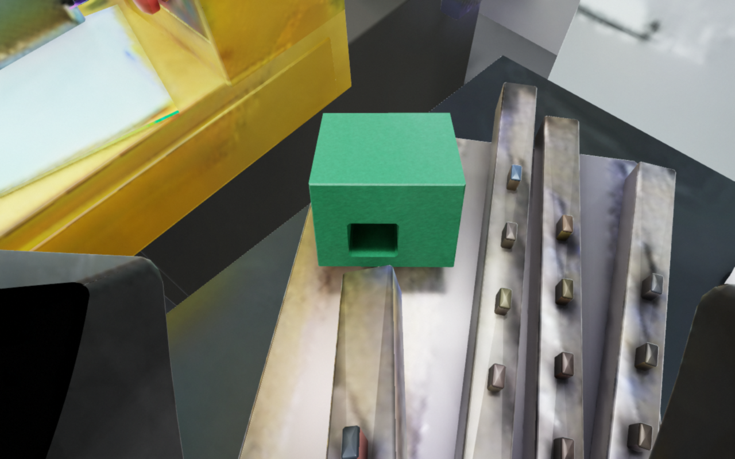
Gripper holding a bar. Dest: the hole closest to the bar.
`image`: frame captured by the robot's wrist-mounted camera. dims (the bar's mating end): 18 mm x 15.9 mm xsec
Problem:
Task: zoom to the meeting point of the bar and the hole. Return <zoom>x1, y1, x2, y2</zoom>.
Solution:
<zoom>210, 159, 510, 459</zoom>
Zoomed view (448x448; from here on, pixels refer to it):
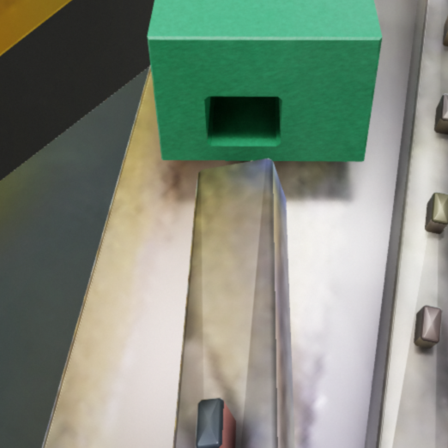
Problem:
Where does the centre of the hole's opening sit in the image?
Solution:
[243, 122]
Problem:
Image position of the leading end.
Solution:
[242, 183]
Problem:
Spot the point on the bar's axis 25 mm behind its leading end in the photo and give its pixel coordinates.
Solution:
[240, 271]
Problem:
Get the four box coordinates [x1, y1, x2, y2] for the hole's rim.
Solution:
[204, 96, 282, 146]
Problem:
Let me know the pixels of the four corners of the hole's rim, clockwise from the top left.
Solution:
[204, 96], [282, 96], [280, 146], [207, 145]
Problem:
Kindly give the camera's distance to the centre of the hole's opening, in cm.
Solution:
17.9 cm
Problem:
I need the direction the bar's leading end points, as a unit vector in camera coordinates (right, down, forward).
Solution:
[0.03, -0.67, 0.75]
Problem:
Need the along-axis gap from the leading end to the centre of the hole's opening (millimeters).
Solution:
17
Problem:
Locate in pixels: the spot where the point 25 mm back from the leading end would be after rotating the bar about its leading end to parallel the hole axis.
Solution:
[240, 270]
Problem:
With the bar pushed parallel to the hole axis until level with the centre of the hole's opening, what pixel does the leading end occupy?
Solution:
[243, 134]
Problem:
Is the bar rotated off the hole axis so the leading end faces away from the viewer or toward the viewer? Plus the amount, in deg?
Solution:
1 degree toward
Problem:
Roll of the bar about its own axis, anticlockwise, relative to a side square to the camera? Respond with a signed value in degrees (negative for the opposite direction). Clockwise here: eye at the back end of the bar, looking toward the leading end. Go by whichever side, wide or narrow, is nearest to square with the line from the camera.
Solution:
16
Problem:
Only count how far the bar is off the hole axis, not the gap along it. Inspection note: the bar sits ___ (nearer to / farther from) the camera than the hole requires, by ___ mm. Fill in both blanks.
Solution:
Farther from, 4 mm
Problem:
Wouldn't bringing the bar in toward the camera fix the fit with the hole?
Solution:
Yes
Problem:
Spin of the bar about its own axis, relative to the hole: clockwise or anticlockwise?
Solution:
Anticlockwise
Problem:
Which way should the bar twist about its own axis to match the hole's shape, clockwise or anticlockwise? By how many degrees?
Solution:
15 degrees clockwise
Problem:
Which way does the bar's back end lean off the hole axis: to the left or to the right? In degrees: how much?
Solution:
0 degrees
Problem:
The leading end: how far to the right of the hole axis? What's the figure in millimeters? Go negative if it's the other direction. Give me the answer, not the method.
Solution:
0
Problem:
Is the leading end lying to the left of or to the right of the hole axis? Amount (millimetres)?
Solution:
0 mm
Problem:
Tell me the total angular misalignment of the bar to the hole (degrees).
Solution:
1
